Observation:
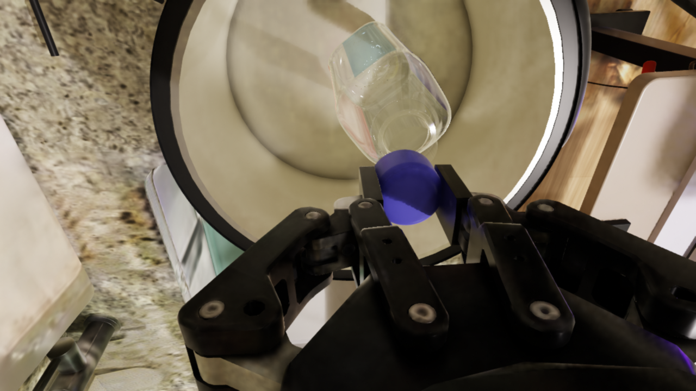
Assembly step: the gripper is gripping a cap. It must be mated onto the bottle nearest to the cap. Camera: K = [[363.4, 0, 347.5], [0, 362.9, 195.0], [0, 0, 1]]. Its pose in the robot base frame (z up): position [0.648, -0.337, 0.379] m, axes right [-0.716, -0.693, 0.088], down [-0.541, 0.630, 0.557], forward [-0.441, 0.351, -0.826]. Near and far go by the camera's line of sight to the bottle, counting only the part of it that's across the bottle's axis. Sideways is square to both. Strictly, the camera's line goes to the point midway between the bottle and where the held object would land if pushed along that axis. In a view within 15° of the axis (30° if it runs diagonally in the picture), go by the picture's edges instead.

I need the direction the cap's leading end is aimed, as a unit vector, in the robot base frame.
[-0.13, 0.07, -0.99]
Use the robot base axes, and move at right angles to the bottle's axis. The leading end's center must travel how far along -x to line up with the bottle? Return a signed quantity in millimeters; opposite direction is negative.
1
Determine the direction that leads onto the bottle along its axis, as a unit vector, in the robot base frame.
[0.00, 0.00, -1.00]
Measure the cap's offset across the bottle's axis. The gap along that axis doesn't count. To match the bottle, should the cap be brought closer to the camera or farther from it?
Closer
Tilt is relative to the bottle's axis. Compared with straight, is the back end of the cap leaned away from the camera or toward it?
Toward the camera
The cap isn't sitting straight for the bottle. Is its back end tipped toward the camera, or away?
Toward
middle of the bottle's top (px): [413, 149]
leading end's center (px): [401, 180]
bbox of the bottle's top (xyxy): [388, 126, 438, 171]
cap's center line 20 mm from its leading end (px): [410, 198]
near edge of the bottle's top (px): [404, 129]
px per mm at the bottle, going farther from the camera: 1.7
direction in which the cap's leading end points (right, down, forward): [-0.04, -0.44, 0.90]
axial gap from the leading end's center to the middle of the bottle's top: 16 mm
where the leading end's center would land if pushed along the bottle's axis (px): [395, 163]
